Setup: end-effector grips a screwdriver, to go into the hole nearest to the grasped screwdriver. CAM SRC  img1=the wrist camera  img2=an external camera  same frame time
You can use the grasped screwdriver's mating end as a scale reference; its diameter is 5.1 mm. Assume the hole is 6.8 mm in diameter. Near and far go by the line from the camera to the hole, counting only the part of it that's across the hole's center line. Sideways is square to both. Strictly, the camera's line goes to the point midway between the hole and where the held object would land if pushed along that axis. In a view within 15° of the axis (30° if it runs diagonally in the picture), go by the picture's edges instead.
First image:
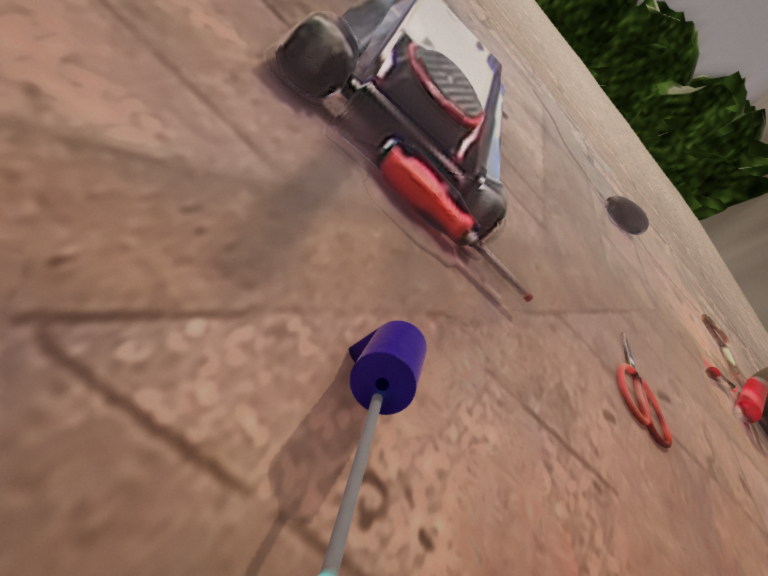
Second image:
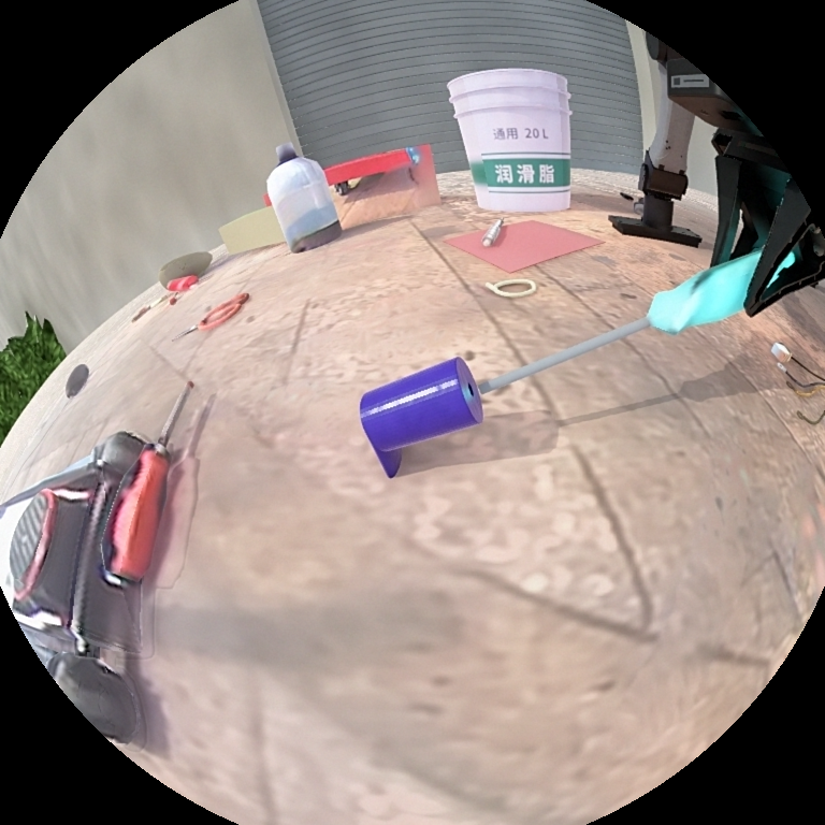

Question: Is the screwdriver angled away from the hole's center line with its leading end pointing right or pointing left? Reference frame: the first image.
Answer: Left

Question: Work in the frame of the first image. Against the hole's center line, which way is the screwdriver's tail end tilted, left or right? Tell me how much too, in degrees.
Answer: Right, 5°

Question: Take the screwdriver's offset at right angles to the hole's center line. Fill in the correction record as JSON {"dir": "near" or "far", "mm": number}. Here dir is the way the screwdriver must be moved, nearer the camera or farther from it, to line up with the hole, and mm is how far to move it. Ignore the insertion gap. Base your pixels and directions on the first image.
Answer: {"dir": "near", "mm": 6.3}

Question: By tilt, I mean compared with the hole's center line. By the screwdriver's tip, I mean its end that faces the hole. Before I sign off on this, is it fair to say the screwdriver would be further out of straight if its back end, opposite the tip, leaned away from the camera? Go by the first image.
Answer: Yes

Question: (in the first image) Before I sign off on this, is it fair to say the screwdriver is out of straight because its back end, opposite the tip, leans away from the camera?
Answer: Yes

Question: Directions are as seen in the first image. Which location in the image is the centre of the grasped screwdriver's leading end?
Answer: (377, 398)

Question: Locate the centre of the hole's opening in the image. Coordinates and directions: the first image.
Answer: (382, 384)

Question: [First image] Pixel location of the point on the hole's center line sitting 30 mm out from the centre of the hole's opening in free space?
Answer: (368, 414)

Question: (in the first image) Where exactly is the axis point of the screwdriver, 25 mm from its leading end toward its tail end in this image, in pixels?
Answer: (368, 429)

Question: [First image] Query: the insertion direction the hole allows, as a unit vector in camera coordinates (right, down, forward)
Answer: [0.19, -0.22, 0.96]

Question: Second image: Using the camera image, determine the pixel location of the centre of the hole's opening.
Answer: (470, 389)

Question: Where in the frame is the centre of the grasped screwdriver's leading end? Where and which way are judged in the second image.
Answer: (479, 390)

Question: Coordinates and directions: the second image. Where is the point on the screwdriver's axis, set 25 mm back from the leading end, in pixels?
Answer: (527, 370)

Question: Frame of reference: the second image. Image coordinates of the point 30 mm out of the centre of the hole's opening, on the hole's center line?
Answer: (531, 369)

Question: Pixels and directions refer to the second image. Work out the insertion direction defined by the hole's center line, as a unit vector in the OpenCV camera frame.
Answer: [-0.86, 0.29, 0.41]

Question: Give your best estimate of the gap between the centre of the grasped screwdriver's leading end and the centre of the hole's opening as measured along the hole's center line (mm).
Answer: 2.8 mm

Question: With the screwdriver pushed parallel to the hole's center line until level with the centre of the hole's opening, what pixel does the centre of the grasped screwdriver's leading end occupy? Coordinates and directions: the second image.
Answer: (474, 391)

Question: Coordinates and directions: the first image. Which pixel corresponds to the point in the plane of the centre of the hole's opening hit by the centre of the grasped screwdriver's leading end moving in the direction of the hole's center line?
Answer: (378, 395)
